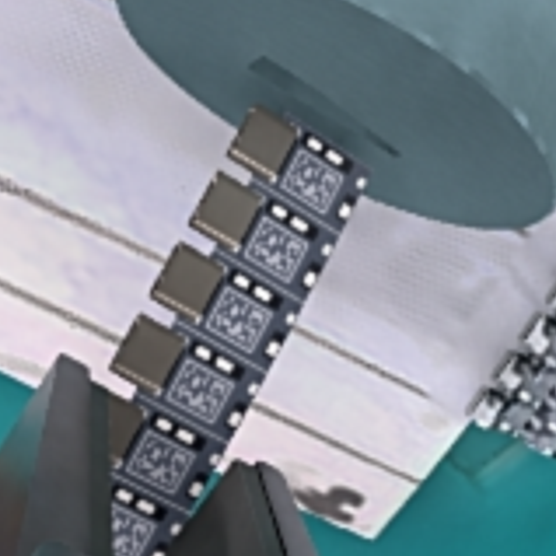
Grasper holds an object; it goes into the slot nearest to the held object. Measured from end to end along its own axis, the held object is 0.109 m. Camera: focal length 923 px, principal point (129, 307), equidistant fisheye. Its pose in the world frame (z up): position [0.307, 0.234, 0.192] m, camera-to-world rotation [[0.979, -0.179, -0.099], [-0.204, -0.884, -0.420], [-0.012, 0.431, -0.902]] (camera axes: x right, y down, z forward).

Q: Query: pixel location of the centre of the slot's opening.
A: (328, 108)
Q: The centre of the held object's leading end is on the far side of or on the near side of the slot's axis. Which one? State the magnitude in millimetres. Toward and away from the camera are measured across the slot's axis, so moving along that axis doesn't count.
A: far side, 6.8 mm
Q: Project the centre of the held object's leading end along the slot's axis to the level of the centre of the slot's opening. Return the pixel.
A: (322, 123)
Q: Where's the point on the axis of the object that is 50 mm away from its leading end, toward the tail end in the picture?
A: (148, 455)
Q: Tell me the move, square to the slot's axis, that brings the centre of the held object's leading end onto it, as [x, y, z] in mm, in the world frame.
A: [0.3, 3.6, 5.8]
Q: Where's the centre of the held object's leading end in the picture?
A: (317, 133)
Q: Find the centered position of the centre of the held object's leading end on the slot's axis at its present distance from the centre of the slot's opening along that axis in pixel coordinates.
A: (323, 118)
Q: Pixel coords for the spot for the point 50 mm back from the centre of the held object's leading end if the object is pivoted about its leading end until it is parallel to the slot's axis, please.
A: (147, 454)
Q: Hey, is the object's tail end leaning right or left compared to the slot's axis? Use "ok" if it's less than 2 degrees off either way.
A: ok
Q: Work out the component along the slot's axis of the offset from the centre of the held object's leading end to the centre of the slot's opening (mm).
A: 1.6 mm
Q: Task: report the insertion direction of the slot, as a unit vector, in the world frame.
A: [0.62, 0.66, -0.43]
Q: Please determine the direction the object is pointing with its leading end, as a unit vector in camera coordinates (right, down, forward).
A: [0.47, -0.88, 0.06]
